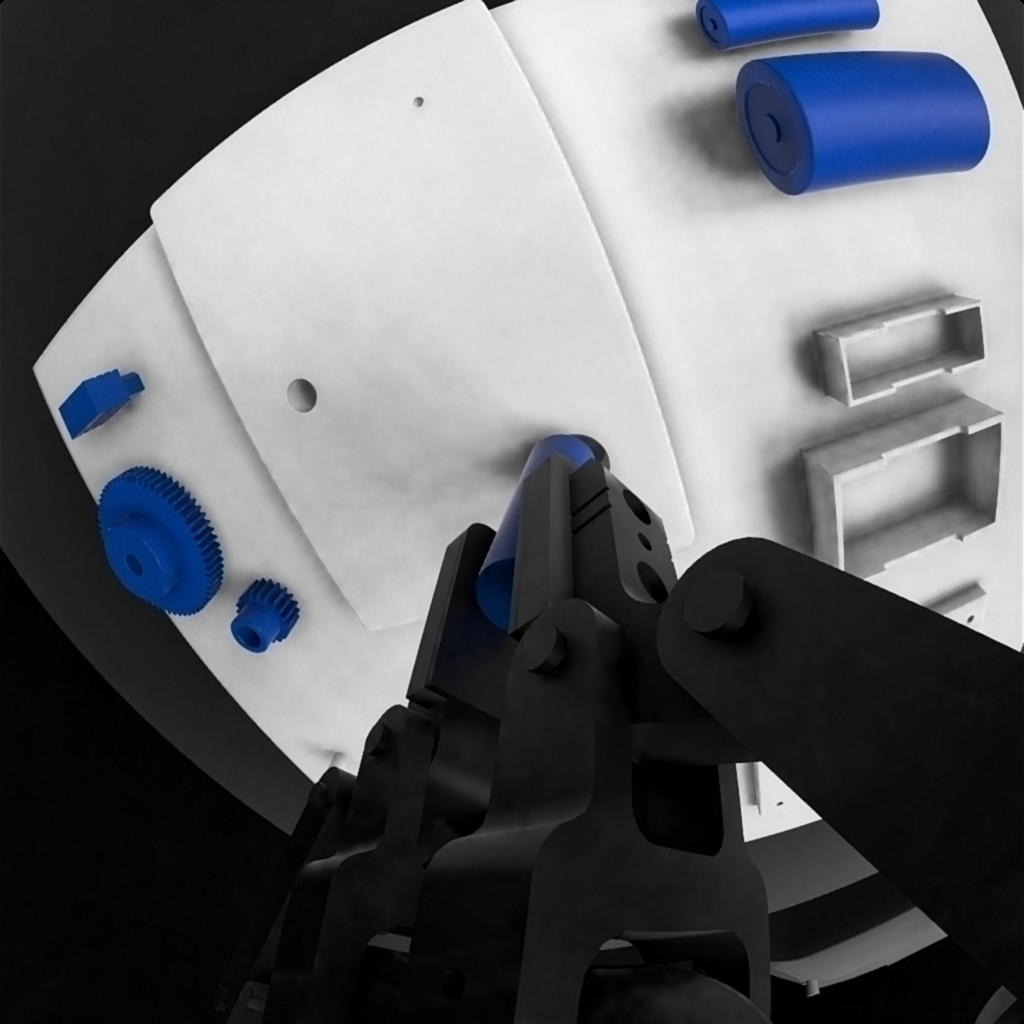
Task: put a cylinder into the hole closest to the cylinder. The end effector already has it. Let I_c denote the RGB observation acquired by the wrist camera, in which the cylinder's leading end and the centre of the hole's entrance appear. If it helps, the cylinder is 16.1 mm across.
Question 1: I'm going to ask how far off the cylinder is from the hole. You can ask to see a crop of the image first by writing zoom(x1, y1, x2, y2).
zoom(500, 380, 660, 540)
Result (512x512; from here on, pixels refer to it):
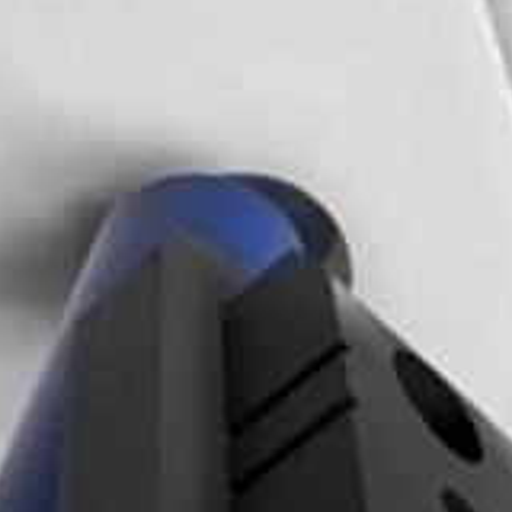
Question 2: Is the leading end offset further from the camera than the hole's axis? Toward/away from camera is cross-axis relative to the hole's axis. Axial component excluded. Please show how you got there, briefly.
Leading end at [200, 272], hole at [240, 279]
Gap along the axis ≈ 3.4 mm
Pushed straight in, it lands at [200, 255]
Its miss has a component of 23.4 px nearer to the camera
Scale that way ≈ 12.2 px/mm
Offset = 23.4 / 12.2 = 1.9 mm
=> no
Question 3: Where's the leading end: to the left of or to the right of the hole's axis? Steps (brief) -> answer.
Leading end at [200, 272], hole at [240, 279]
Gap along the axis ≈ 3.4 mm
Pushed straight in, it lands at [200, 255]
Its miss has a component of 40.1 px to the left
Scale that way ≈ 13.09 px/mm
Offset = 40.1 / 13.09 = 3.1 mm
=> left
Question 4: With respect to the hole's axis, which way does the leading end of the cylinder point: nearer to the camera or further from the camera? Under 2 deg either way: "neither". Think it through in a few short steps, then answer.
If it were straight, the cylinder would be seen about 22° from end-on
It's seen about 26° from end-on
Its back end leans 26 - 22 = 4° further from the camera, so its leading end points nearer to the camera
=> nearer
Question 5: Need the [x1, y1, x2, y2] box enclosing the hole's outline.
[131, 174, 349, 378]
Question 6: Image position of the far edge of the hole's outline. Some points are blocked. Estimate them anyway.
[240, 379]
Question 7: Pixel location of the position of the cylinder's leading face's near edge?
[198, 171]
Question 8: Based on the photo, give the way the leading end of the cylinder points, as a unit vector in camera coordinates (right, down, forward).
[0.21, -0.51, 0.84]
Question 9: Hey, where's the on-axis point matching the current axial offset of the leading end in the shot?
[241, 296]
